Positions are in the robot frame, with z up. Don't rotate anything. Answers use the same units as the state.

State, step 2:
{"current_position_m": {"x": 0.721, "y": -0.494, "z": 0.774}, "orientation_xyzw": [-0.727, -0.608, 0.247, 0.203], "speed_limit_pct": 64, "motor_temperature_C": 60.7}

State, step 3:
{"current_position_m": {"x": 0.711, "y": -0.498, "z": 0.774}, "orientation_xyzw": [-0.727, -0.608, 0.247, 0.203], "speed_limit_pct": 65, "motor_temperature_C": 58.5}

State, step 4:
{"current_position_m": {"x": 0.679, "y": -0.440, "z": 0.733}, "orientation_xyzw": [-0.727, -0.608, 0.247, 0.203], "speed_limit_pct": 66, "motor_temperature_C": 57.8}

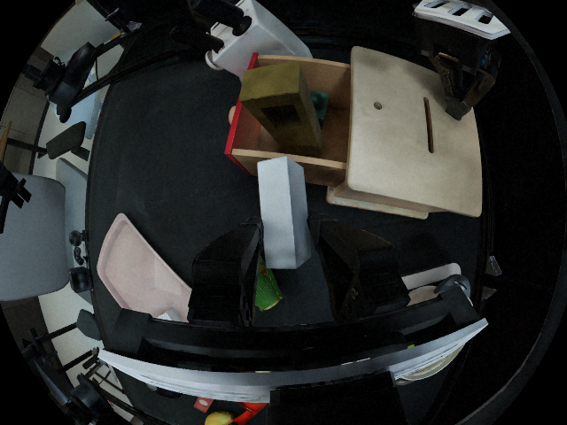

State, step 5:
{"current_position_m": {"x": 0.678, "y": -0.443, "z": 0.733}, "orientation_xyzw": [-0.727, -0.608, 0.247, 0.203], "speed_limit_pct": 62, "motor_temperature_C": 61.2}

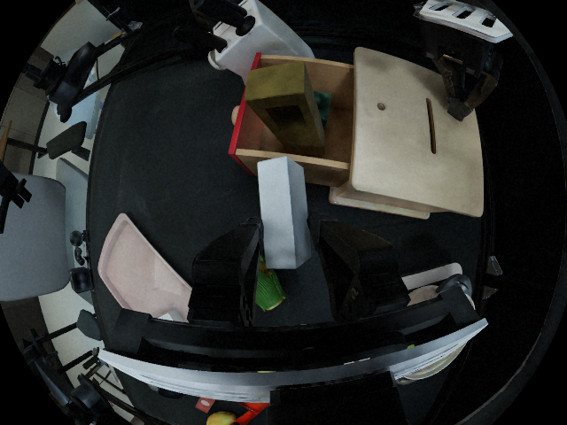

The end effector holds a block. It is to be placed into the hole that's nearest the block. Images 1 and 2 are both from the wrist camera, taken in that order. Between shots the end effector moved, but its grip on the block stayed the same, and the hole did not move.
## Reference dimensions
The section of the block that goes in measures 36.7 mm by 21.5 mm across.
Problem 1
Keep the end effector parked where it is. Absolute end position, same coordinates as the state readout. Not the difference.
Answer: {"x": 0.678, "y": -0.443, "z": 0.733}
